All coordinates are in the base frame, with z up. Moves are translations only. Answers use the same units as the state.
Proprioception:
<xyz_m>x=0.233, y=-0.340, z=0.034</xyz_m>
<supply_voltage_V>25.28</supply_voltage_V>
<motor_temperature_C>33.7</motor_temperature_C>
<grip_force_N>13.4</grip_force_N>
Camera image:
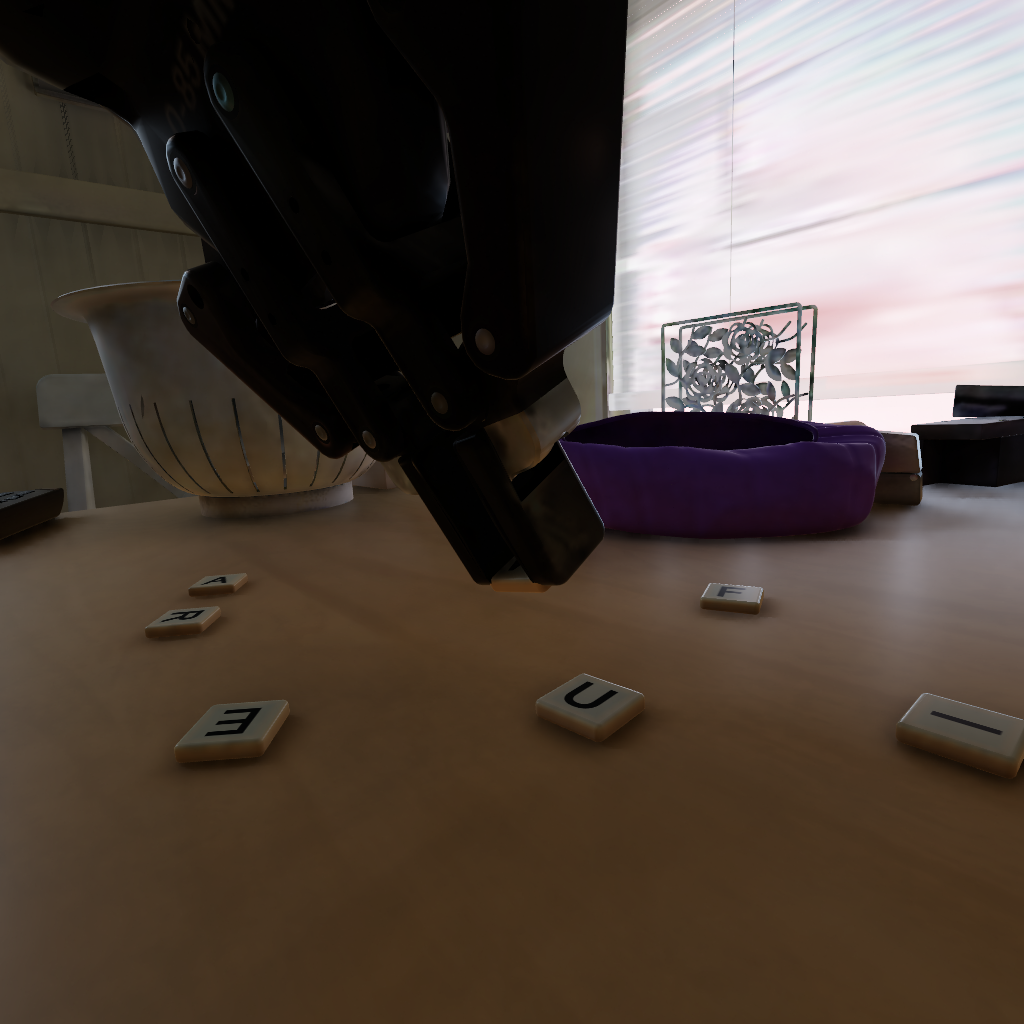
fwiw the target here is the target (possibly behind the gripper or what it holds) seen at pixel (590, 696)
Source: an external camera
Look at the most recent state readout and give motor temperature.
33.7 C
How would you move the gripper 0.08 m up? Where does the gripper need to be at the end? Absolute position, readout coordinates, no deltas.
x=0.233, y=-0.340, z=0.114
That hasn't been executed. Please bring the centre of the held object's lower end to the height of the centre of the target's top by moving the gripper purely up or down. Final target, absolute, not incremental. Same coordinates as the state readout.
x=0.233, y=-0.340, z=0.006
